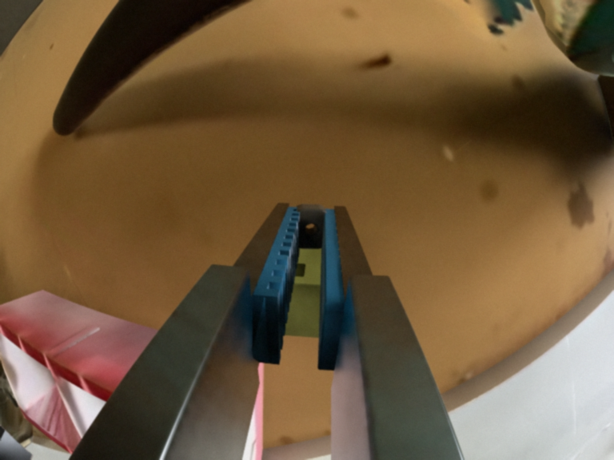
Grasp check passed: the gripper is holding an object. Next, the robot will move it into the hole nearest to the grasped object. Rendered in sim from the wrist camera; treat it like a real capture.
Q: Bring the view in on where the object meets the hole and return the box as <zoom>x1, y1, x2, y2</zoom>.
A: <zoom>200, 170, 360, 330</zoom>
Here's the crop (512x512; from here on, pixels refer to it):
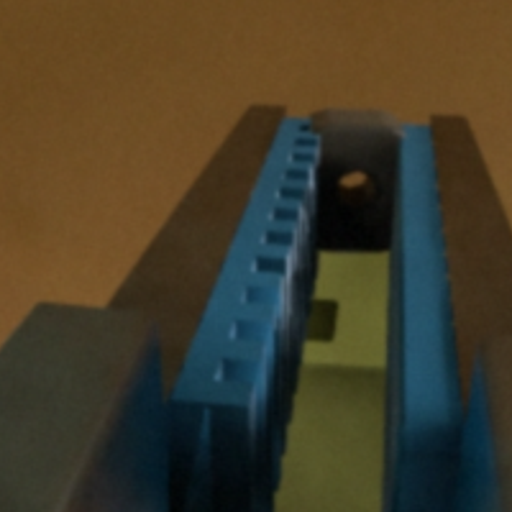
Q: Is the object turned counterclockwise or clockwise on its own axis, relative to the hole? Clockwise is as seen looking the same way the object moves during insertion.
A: counterclockwise
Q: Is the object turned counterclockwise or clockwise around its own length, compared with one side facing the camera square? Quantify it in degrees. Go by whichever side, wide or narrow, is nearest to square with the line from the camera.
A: 6° counterclockwise
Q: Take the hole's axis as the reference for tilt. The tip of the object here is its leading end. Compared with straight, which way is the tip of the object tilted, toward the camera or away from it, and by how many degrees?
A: Toward the camera, 9°
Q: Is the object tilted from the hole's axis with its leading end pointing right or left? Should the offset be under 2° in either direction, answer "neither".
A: neither
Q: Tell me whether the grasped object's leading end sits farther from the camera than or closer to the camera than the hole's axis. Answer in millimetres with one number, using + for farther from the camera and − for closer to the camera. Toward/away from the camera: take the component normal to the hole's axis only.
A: -6.2
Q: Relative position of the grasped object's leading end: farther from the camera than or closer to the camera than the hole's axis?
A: closer
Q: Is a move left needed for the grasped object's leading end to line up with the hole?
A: yes
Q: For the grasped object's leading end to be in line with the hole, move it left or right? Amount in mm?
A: 6.2 mm left
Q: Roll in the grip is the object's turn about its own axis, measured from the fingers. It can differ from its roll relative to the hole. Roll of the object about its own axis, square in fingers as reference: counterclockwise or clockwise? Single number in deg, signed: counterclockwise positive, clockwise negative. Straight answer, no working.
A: 8
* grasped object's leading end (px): (350, 240)
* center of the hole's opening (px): (289, 317)
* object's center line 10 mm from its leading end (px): (355, 142)
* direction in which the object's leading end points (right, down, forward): [-0.04, 0.94, 0.33]
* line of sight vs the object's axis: 68°
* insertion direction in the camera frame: [-0.03, 0.88, 0.47]
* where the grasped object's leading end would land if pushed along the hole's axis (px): (346, 352)
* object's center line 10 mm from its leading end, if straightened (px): (353, 147)
